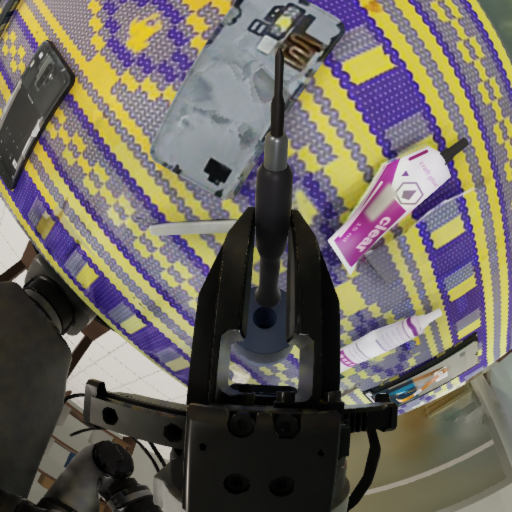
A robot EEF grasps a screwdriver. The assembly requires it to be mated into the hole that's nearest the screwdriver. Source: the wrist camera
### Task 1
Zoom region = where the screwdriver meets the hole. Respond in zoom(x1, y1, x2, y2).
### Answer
zoom(200, 210, 340, 350)
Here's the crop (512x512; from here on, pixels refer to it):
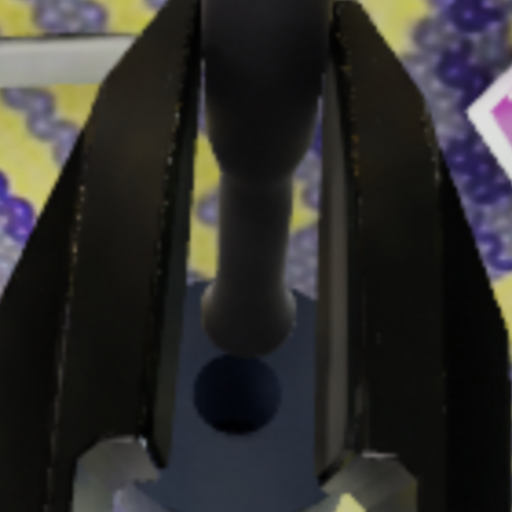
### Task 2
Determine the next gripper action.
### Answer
Shift the screwdriver 0.7 mm left and 4.5 mm toward the camera. Then slide it straight in.
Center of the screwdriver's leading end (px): [247, 317]
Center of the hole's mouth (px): [237, 393]
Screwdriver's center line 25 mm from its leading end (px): [253, 235]
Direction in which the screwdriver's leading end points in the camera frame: [0.01, 0.61, 0.79]
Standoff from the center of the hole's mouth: 21.2 mm
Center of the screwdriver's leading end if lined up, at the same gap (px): [241, 341]
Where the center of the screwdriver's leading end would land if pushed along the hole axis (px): [242, 371]
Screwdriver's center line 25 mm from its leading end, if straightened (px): [255, 235]
